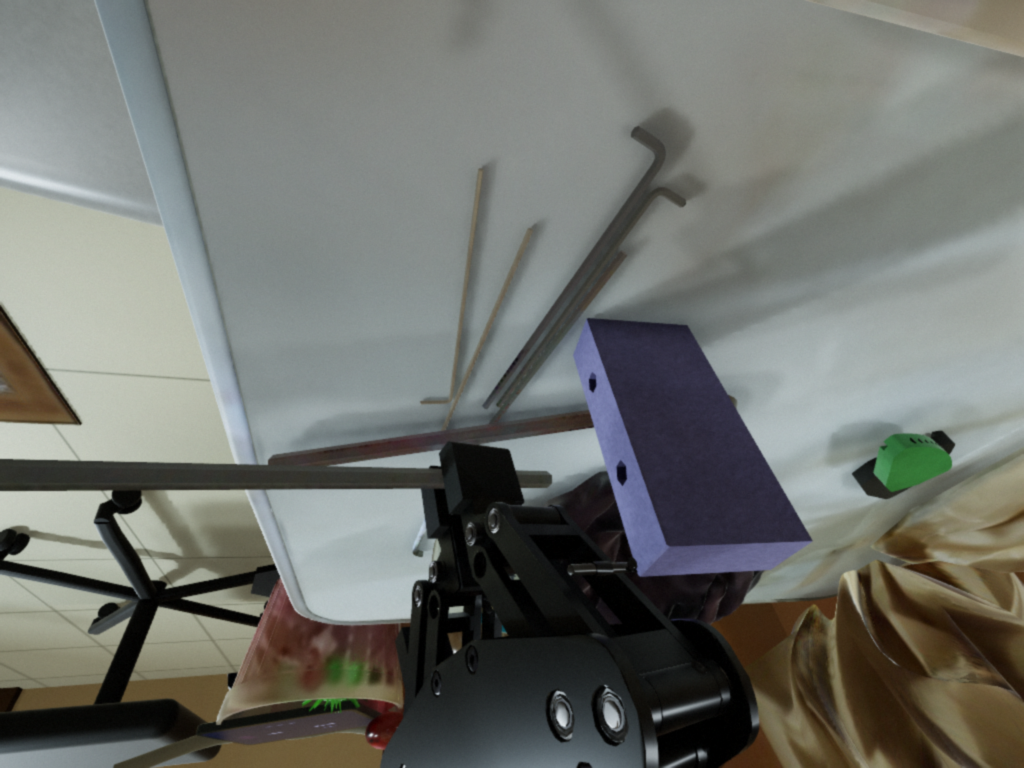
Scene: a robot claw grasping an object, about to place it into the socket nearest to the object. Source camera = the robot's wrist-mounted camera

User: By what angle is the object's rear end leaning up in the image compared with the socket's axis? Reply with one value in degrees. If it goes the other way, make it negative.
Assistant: 1

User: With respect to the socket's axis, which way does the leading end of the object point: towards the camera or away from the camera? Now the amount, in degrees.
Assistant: 24° away
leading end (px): [548, 479]
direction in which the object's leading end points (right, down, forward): [0.80, 0.13, 0.58]
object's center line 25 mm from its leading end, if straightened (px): [468, 479]
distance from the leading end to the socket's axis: 2 mm
